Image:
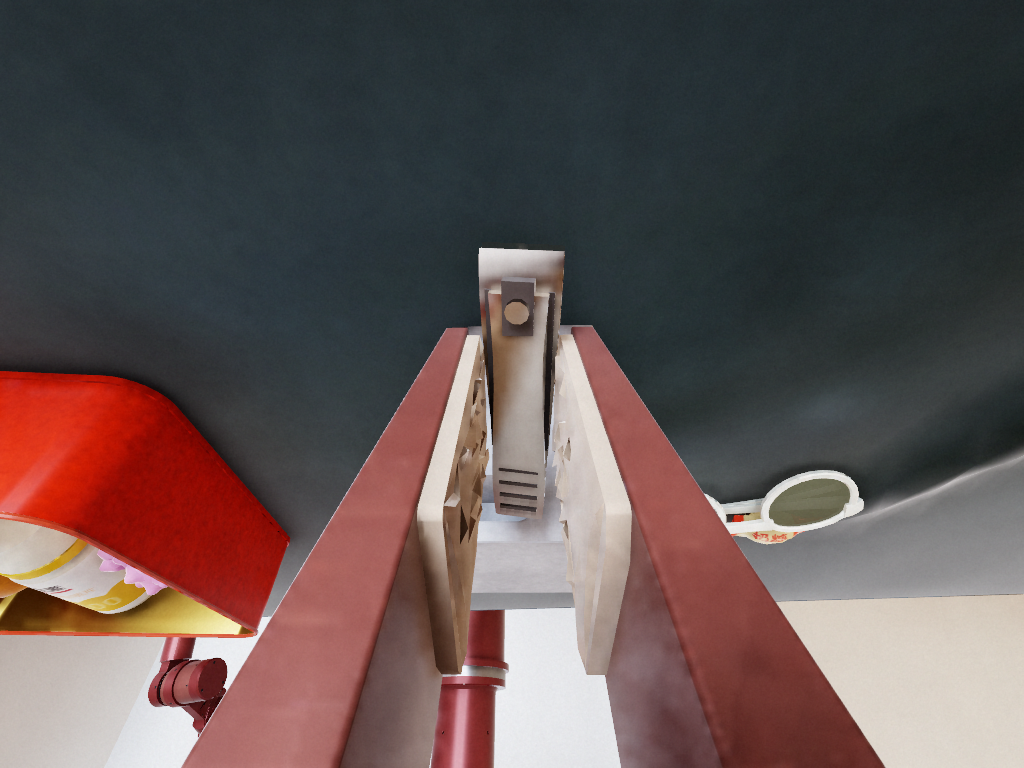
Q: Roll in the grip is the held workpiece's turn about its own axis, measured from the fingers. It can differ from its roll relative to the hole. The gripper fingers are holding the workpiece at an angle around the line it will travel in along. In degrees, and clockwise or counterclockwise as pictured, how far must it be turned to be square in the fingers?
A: 9 degrees, counterclockwise

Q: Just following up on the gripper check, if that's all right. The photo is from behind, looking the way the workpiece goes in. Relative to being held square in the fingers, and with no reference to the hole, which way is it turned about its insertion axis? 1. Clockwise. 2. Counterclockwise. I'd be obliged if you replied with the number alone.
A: 1

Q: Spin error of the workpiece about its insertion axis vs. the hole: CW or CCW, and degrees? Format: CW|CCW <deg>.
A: CW 8

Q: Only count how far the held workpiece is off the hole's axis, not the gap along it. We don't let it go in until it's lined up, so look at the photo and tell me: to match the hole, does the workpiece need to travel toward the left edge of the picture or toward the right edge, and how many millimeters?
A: Toward the left edge, 5 mm

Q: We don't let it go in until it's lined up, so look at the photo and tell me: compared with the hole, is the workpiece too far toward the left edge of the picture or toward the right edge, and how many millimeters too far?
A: Toward the right edge, 5 mm

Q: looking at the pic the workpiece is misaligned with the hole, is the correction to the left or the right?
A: to the left

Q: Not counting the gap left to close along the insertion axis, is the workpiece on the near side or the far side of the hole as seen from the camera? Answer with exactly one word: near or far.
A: near

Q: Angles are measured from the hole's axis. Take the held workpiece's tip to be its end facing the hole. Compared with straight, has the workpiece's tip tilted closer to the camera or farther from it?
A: Closer to the camera.
